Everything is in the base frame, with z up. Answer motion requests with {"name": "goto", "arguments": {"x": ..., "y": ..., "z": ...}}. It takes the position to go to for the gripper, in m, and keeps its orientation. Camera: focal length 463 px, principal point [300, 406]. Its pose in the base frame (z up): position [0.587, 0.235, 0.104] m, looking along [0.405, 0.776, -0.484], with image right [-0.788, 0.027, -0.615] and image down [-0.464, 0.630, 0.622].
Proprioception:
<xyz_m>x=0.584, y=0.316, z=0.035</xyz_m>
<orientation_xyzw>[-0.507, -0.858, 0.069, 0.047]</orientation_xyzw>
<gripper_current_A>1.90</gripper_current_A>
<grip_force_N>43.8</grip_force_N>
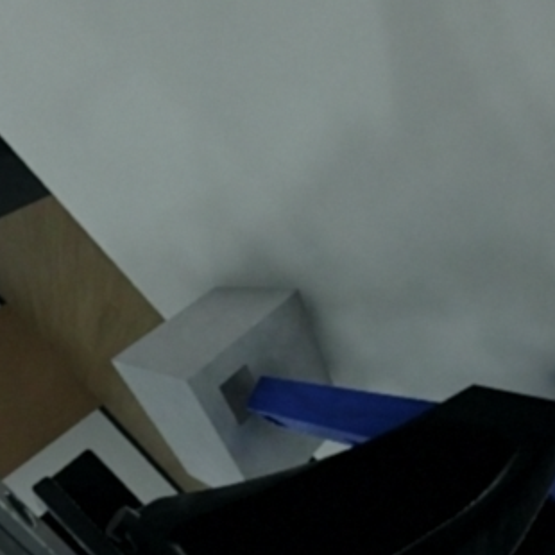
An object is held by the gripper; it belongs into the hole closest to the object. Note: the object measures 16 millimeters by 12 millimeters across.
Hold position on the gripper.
{"name": "goto", "arguments": {"x": 0.584, "y": 0.316, "z": 0.035}}
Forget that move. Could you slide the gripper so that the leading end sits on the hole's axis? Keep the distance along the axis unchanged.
{"name": "goto", "arguments": {"x": 0.586, "y": 0.310, "z": 0.041}}
